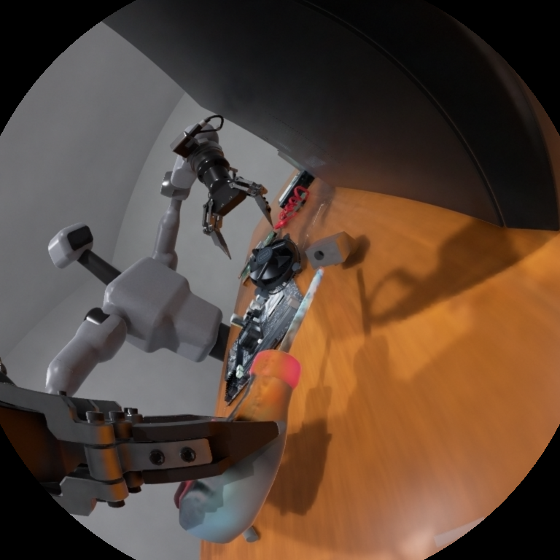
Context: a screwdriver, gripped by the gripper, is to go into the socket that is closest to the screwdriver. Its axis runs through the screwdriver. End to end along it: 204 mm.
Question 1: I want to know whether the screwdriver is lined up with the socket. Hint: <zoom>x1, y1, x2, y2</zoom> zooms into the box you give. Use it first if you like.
<zoom>290, 220, 390, 320</zoom>
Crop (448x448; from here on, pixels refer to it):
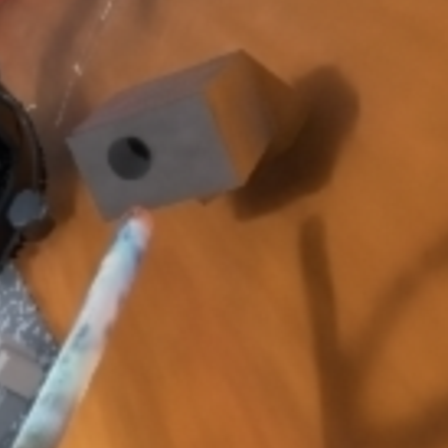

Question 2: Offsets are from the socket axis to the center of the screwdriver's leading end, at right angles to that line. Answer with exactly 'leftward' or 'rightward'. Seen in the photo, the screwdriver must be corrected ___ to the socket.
leftward

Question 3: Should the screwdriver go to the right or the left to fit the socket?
It should go to the left.

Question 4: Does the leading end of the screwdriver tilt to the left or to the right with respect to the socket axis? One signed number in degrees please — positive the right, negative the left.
-10

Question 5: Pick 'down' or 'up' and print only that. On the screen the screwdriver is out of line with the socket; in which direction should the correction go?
up

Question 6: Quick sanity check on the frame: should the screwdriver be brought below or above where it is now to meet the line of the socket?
Above

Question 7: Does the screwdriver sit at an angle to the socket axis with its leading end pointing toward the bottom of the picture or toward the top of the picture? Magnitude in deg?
Up, 8 degrees

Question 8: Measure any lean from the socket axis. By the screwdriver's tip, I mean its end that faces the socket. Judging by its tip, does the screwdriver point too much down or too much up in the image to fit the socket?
up

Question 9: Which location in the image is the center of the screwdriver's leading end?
[139, 217]

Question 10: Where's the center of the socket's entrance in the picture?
[129, 158]

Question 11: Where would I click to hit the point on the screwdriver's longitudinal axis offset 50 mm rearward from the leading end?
[81, 395]

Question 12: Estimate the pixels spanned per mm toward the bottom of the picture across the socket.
4.3

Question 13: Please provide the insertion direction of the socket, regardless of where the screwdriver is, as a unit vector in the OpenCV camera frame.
[0.48, -0.45, 0.75]

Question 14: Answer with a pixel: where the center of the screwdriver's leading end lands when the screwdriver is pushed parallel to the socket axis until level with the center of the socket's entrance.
[167, 182]

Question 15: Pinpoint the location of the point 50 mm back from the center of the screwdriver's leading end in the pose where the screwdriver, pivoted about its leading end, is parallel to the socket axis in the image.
[33, 347]

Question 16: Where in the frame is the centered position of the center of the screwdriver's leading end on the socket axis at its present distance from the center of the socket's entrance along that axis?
[98, 191]
